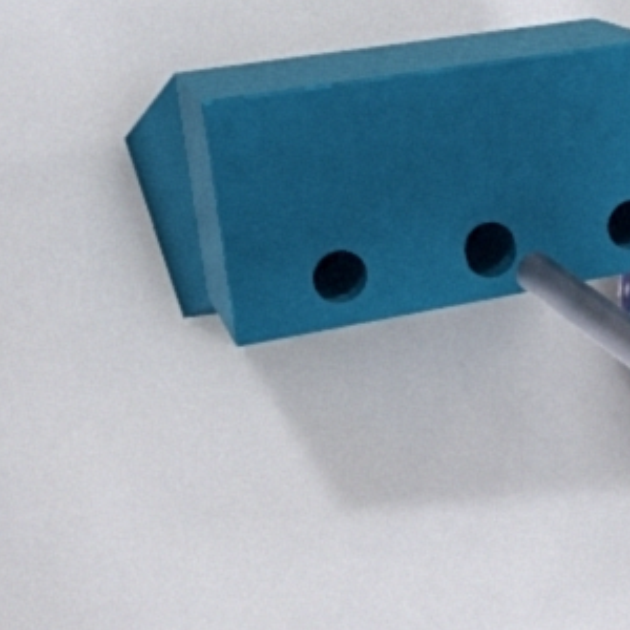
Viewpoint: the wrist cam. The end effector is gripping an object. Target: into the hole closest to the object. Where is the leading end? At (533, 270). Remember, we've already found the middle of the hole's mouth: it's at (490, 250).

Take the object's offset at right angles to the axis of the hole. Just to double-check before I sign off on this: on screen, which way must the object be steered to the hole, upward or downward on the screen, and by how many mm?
Downward, 2.6 mm
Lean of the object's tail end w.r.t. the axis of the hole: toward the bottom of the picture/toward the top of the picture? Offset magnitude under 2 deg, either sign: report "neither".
Down
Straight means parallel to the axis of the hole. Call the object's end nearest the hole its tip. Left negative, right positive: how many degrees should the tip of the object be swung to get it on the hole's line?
11.5°
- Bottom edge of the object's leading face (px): (532, 289)
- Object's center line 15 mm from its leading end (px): (584, 304)
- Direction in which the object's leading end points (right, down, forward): [-0.57, -0.29, 0.77]
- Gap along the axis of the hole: 24.9 mm
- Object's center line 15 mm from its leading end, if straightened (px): (565, 294)
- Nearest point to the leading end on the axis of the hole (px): (537, 286)
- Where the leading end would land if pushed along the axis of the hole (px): (485, 234)
